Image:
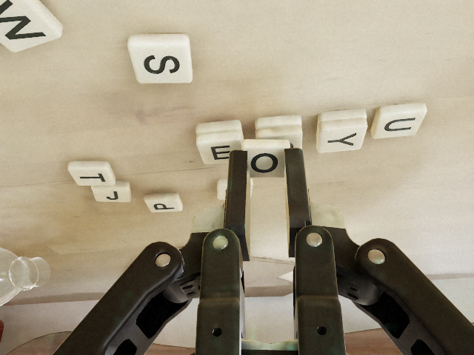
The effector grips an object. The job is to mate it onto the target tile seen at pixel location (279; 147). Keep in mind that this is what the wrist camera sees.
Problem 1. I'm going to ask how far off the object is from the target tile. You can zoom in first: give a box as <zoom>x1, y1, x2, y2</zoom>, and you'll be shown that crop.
<zoom>180, 60, 340, 220</zoom>
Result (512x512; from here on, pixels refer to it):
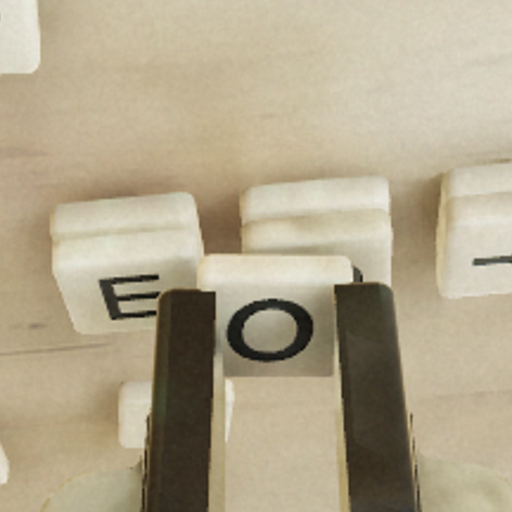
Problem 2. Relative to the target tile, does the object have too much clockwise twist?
Yes.
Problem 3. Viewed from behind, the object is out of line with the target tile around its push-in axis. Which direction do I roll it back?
Counterclockwise
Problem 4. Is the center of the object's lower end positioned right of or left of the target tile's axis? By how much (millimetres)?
Left, 6.7 mm
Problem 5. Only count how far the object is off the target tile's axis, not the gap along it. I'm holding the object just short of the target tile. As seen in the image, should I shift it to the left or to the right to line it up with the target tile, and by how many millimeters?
To the right, 6.7 mm
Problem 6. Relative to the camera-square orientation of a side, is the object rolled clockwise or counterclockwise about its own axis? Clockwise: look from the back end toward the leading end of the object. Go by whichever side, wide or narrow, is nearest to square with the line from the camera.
Clockwise
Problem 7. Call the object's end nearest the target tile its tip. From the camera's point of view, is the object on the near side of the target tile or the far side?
The near side.
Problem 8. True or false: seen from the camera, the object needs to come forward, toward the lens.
False
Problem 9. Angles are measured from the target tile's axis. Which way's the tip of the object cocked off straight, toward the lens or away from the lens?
Away
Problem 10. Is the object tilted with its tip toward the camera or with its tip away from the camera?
It's tilted 13.6° with its tip away from the camera.
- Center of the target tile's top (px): (319, 281)
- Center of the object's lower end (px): (270, 306)
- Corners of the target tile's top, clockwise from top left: (241, 249), (393, 235), (390, 309), (252, 322)
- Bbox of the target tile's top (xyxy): [241, 235, 393, 322]
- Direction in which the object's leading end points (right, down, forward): [-0.01, -0.76, 0.64]
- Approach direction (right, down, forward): [-0.04, -0.89, 0.45]
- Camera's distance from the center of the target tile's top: 17.8 cm
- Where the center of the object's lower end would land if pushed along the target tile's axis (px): (267, 271)
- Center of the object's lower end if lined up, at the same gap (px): (322, 315)
